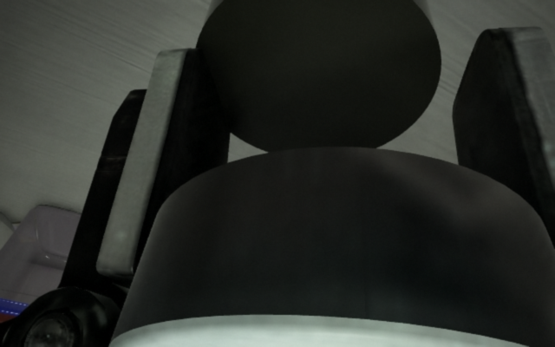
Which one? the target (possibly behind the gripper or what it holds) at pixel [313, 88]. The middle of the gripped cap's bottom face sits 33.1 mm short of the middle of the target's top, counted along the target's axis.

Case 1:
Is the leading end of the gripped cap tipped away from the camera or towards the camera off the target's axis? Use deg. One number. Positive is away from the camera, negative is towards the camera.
4

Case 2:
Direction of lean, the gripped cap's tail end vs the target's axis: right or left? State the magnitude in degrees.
Left, 1 degree

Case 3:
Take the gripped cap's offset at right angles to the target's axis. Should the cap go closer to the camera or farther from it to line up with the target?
Farther

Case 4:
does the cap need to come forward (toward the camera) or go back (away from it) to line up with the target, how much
back, 3.1 mm
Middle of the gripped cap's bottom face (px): [335, 270]
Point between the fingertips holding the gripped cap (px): [336, 68]
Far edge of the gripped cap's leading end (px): [329, 327]
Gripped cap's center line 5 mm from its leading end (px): [335, 315]
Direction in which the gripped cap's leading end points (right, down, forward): [0.10, -0.78, 0.62]
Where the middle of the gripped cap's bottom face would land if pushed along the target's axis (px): [335, 73]
